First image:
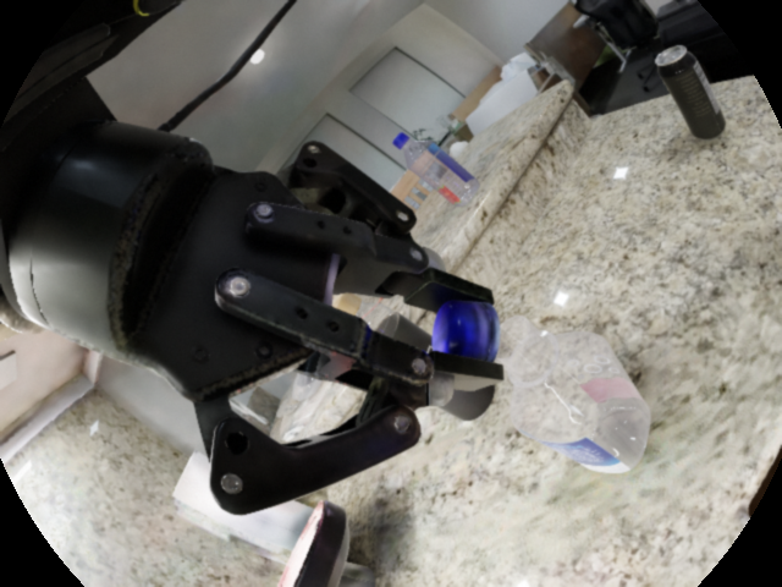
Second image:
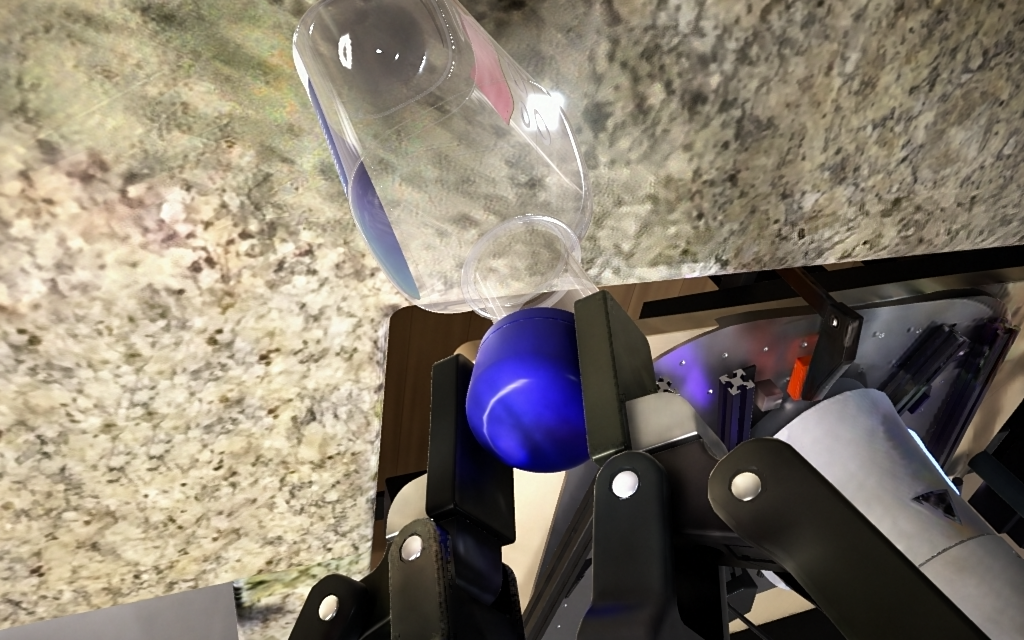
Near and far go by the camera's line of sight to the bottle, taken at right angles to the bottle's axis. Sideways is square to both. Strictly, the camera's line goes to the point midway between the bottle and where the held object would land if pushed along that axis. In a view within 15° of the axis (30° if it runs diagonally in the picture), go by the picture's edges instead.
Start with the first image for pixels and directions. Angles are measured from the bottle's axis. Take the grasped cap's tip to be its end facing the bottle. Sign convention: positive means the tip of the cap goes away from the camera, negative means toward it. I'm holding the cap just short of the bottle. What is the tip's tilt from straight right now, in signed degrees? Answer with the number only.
-2

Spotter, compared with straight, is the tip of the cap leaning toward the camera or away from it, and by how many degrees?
Toward the camera, 2°

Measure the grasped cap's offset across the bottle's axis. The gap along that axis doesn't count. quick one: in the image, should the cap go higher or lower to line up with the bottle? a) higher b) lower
a

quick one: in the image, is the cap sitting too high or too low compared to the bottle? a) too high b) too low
b

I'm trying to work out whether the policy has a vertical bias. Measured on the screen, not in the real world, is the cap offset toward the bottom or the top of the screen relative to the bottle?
Bottom

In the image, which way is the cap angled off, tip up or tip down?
Tip up

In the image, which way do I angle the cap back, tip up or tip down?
Tip down

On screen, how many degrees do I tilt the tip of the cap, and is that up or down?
29°, down
